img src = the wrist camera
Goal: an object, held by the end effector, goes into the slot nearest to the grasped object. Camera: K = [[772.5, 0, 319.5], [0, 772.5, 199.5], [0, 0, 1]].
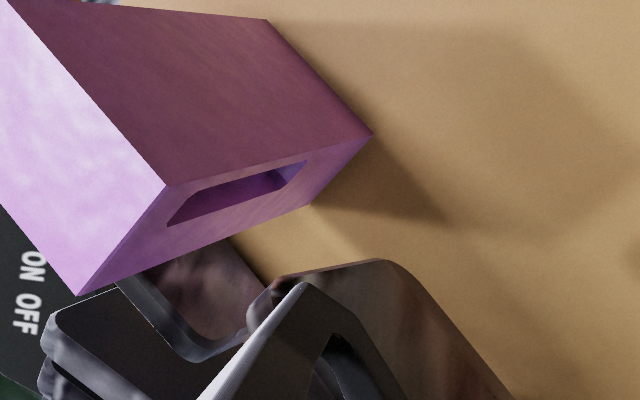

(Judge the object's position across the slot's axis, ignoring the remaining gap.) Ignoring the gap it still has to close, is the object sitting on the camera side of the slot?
Yes
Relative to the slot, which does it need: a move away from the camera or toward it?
away
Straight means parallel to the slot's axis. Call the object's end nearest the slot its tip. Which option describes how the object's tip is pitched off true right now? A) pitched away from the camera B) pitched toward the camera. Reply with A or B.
A
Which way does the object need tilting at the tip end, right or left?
Left
